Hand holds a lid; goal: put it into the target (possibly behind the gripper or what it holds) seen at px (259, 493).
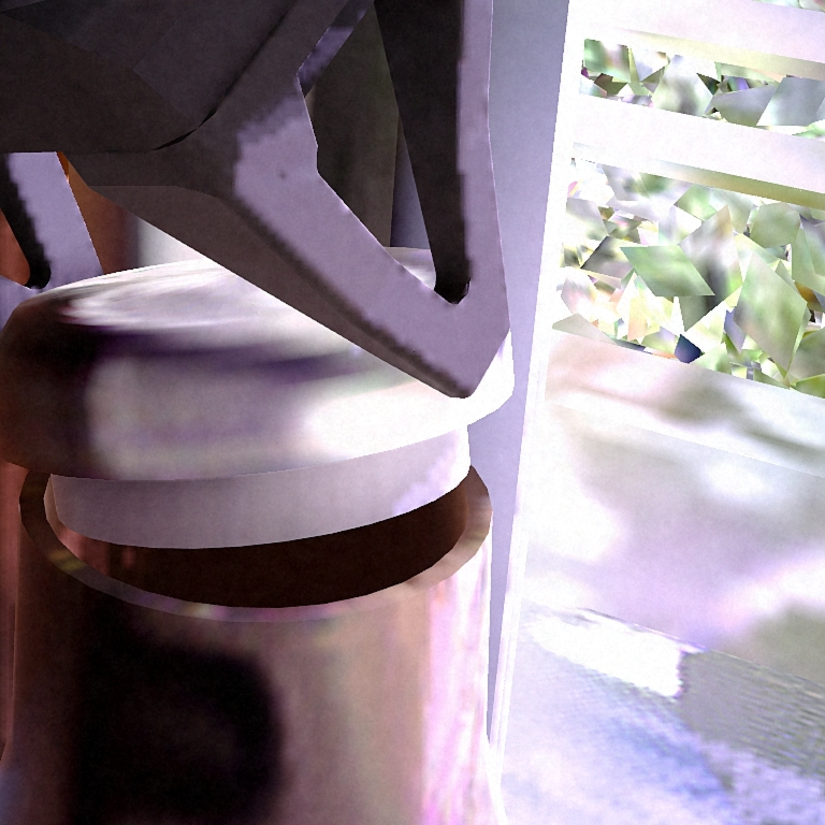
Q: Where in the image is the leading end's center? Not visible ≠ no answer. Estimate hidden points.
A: (264, 481)
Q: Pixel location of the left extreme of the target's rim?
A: (44, 487)
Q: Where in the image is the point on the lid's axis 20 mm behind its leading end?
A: (250, 359)
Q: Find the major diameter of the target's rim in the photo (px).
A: 423 px
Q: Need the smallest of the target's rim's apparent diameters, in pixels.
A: 205 px
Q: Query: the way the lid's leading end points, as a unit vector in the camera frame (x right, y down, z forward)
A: [0.09, 0.97, 0.24]
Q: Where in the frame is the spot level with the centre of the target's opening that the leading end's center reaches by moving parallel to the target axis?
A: (262, 538)
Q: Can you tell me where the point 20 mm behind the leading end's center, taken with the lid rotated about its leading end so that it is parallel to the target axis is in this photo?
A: (268, 367)
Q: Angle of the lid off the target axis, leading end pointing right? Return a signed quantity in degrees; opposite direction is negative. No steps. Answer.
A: 8
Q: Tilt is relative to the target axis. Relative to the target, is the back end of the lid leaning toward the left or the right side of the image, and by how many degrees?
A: Toward the left side, 8 degrees
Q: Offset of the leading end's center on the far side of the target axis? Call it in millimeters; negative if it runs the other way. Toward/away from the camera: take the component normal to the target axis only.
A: -15
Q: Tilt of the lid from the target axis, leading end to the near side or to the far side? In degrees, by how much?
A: near side, 13°
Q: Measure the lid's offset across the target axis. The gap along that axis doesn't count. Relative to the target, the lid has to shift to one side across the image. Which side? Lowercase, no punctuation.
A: left
